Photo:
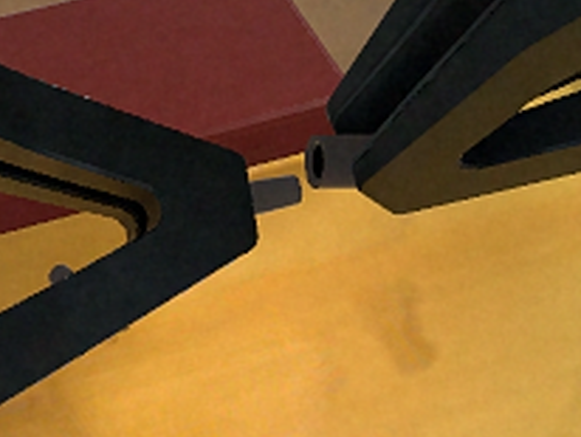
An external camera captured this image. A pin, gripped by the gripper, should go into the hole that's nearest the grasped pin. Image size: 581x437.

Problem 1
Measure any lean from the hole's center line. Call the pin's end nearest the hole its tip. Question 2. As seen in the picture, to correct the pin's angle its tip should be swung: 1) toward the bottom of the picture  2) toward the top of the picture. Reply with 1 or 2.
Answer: 1
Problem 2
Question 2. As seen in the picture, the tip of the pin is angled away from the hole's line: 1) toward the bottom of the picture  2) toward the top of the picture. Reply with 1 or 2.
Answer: 2
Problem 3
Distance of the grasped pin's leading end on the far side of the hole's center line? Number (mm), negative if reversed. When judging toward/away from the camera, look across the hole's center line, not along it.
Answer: -1.4
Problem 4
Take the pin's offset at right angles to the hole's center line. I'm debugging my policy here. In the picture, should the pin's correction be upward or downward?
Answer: Upward
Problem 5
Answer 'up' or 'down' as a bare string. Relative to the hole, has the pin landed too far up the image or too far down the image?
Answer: down
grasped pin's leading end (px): (296, 189)
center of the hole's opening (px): (315, 162)
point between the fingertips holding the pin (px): (233, 207)
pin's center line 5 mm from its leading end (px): (266, 195)
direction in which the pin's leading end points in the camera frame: [0.92, -0.24, 0.31]
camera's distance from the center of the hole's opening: 14.8 cm
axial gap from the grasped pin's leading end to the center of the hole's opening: 3.8 mm
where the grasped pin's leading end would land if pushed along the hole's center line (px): (318, 188)
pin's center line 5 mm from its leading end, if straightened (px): (265, 190)
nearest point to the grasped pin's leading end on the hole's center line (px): (292, 162)
